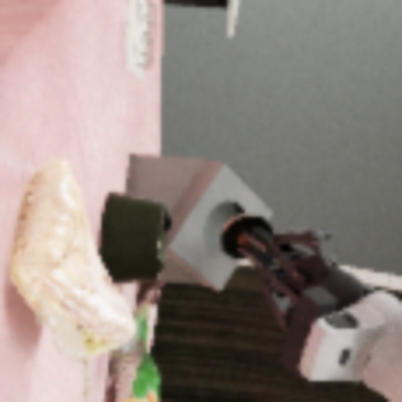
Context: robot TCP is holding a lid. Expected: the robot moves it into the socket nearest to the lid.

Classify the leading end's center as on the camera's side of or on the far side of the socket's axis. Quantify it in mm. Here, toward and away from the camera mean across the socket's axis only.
Can't tell exactly from this view: somewhere between 12.0 mm to the camera's side and 12.0 mm to the far side. A closer look or another angle would help.

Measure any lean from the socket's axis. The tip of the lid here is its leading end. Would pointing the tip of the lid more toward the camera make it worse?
No

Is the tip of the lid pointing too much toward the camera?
No

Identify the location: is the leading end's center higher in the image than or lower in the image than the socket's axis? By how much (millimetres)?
Hard to tell from this view: somewhere between 4.0 mm higher and 13.0 mm lower. A closer look or another angle would help.
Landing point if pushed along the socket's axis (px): (226, 226)
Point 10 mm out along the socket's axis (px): (231, 229)
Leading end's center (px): (242, 232)
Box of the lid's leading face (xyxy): [221, 213, 264, 250]
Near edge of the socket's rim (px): (205, 221)

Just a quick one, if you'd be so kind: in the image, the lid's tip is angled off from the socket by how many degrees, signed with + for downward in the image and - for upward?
-22°

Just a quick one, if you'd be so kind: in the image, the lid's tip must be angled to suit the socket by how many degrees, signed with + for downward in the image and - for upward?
+22°
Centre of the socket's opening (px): (225, 227)
